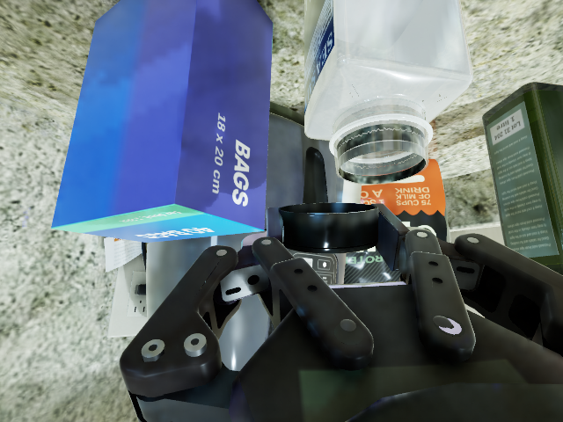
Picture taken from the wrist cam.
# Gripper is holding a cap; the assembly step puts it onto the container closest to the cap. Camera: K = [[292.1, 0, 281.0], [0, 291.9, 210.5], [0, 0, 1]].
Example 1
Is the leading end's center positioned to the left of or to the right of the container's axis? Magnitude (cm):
2.99 cm left
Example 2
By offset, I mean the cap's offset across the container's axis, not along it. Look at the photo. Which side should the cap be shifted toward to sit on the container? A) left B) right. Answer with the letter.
B
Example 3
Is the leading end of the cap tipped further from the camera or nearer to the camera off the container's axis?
nearer
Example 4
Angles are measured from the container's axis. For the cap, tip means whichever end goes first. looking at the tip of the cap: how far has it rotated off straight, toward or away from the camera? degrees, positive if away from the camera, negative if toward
-22°
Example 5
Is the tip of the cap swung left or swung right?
It's swung right.
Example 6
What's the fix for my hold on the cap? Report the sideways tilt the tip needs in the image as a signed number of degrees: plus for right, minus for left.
-2°
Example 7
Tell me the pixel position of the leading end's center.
(326, 207)
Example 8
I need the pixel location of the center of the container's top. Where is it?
(380, 169)
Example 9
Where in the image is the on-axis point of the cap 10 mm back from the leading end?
(326, 225)
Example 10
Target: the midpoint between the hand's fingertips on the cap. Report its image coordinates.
(324, 219)
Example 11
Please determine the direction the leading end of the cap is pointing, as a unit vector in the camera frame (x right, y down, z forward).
[-0.03, -0.99, -0.12]
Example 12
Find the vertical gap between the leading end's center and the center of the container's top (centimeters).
2.15
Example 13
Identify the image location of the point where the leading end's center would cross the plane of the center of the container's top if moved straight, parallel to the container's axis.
(325, 171)
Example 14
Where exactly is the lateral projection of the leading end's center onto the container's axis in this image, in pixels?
(383, 206)
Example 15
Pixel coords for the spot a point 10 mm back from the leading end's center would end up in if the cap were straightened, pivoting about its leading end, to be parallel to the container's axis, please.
(326, 224)
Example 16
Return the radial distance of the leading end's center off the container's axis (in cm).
3.01
